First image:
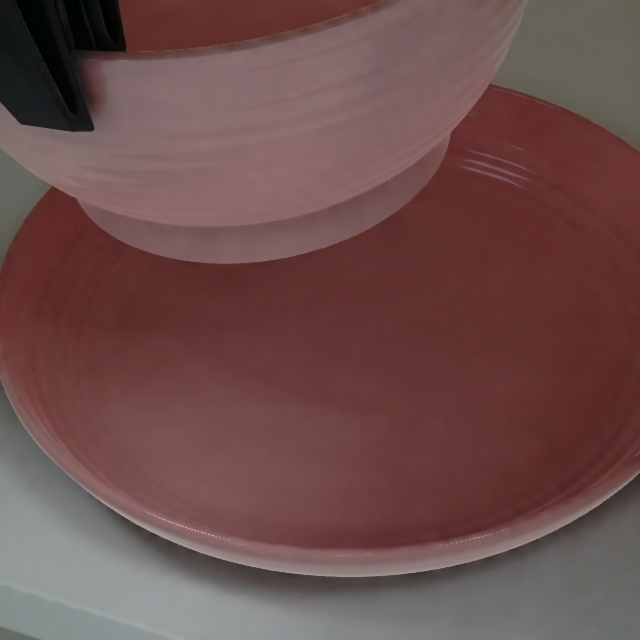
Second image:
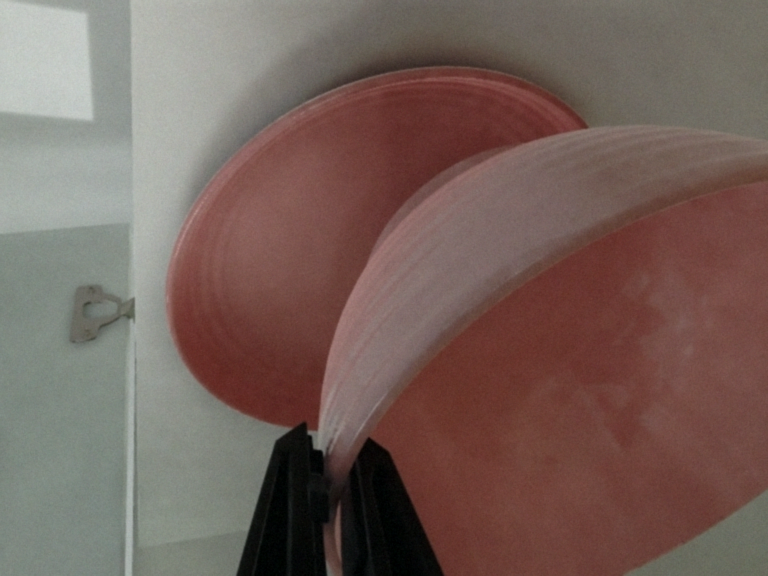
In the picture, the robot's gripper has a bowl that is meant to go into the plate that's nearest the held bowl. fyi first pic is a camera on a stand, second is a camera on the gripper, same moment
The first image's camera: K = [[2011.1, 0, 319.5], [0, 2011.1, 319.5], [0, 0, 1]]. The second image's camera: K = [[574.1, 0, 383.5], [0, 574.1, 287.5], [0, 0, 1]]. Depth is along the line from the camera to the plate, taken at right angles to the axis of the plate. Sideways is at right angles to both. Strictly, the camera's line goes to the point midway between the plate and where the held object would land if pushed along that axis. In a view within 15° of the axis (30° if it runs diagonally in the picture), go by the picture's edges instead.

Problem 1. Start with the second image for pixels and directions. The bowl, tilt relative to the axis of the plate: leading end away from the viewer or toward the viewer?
away
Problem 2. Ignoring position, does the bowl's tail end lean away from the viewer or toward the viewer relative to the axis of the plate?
toward
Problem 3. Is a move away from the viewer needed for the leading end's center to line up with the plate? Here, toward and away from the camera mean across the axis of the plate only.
yes
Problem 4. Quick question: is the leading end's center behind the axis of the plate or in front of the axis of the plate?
in front
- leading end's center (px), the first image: (259, 141)
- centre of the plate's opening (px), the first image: (356, 280)
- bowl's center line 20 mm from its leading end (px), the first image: (247, 72)
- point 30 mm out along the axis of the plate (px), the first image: (352, 179)
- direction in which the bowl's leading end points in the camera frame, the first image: [0.12, 0.74, 0.66]
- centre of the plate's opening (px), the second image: (407, 294)
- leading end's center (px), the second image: (494, 272)
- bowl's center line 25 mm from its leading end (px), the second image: (530, 321)
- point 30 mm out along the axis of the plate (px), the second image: (435, 353)
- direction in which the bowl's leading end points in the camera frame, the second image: [-0.29, -0.60, 0.75]
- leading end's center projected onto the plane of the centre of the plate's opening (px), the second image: (467, 232)
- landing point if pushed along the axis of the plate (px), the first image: (265, 215)
